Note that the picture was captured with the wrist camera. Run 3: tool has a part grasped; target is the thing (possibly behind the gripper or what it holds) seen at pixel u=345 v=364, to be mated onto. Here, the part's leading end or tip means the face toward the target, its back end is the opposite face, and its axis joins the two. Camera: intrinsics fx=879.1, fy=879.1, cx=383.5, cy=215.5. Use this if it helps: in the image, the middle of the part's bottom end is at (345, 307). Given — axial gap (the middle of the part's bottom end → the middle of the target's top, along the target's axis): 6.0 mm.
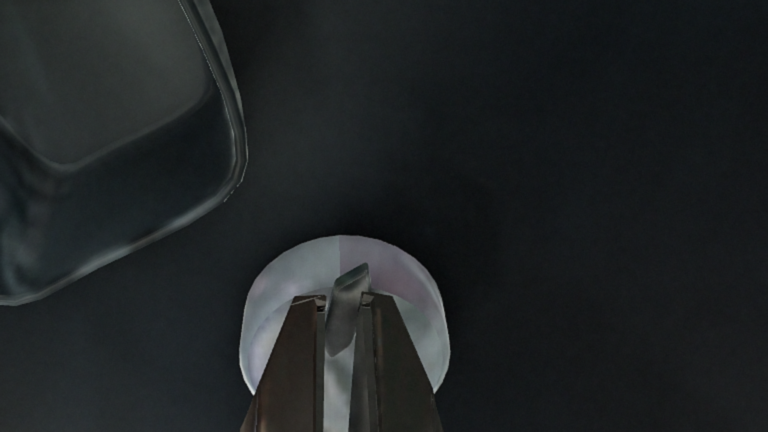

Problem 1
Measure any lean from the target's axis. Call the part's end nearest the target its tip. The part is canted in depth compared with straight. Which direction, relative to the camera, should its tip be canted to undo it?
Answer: Away from the camera
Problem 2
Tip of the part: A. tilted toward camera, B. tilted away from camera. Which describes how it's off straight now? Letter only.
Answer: A
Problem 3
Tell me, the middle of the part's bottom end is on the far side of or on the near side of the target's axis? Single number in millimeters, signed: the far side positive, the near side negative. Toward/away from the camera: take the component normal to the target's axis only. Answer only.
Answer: -17.1
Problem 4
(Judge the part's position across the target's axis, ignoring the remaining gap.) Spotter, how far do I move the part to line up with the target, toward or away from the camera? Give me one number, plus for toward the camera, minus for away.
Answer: -17.1 mm
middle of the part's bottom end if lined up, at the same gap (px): (346, 388)
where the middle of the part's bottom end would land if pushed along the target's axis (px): (345, 284)
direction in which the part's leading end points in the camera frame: [-0.06, -0.59, 0.81]
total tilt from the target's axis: 4°
